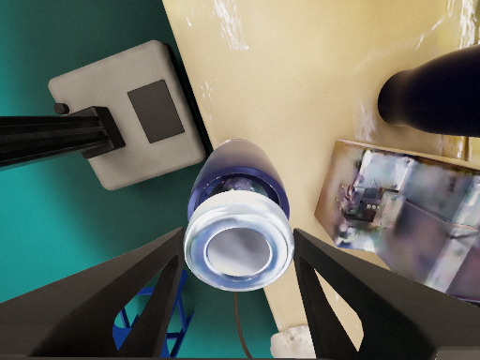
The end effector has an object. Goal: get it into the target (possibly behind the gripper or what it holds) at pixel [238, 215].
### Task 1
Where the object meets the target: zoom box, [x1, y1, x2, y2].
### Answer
[130, 120, 330, 320]
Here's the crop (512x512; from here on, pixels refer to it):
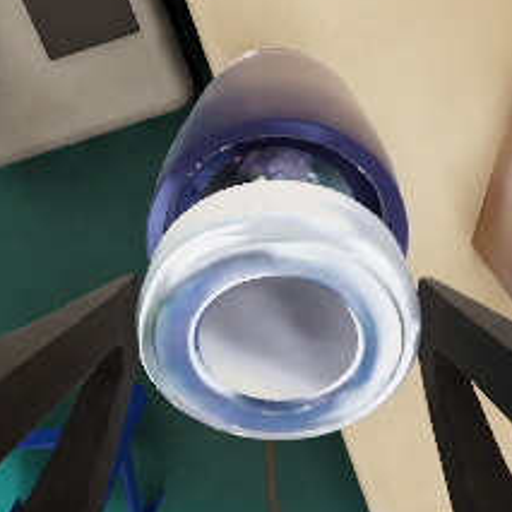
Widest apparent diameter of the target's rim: 227 px
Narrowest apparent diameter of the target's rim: 204 px
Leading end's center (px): (278, 296)
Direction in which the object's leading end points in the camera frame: [0.00, -0.40, 0.92]

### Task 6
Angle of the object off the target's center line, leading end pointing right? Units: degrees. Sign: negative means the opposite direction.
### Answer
0

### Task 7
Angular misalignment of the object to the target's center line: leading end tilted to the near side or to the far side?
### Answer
Near side

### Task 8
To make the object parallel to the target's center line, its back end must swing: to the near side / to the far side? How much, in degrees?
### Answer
Near side, 6 degrees

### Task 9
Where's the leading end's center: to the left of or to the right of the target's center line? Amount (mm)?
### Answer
0 mm
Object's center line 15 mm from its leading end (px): (278, 344)
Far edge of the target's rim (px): (277, 342)
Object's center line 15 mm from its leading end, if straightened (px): (278, 337)
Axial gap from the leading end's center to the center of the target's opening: 24 mm
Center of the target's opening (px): (277, 246)
